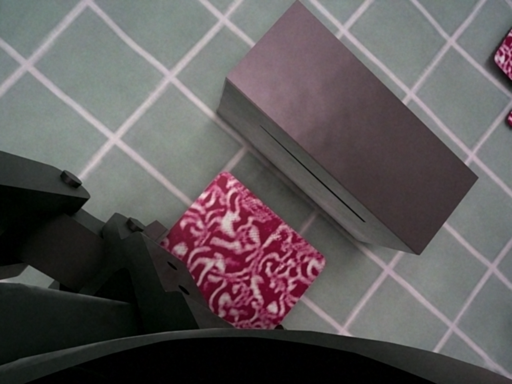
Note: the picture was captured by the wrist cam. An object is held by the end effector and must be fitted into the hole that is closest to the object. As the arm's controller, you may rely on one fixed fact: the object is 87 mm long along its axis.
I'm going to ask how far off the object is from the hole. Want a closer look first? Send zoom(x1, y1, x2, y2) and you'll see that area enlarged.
zoom(190, 20, 470, 300)
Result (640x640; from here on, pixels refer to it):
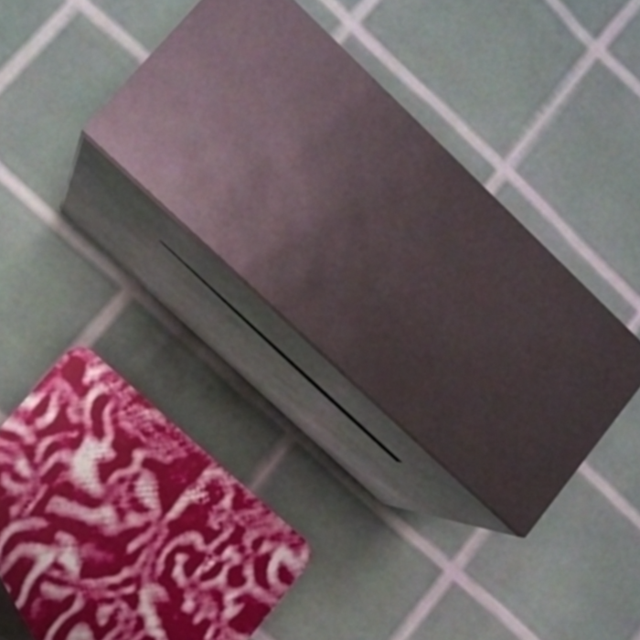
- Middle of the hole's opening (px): (281, 354)
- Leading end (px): (200, 447)
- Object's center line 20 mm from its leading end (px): (126, 536)
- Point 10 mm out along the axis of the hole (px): (245, 397)
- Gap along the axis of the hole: 22 mm
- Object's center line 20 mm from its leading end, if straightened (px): (125, 536)
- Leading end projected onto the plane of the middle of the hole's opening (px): (278, 354)
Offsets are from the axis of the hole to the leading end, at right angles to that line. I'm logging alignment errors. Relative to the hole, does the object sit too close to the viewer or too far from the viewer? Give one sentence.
It sits too far from the viewer.
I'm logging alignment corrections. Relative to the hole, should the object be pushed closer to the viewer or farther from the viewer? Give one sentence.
It should be pushed closer to the viewer.
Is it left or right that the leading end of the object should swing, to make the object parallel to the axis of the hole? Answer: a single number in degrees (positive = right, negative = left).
0
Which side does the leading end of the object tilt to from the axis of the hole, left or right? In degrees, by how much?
0°
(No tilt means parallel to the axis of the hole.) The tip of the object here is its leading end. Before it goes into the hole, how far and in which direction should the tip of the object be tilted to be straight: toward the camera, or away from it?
2° toward the camera
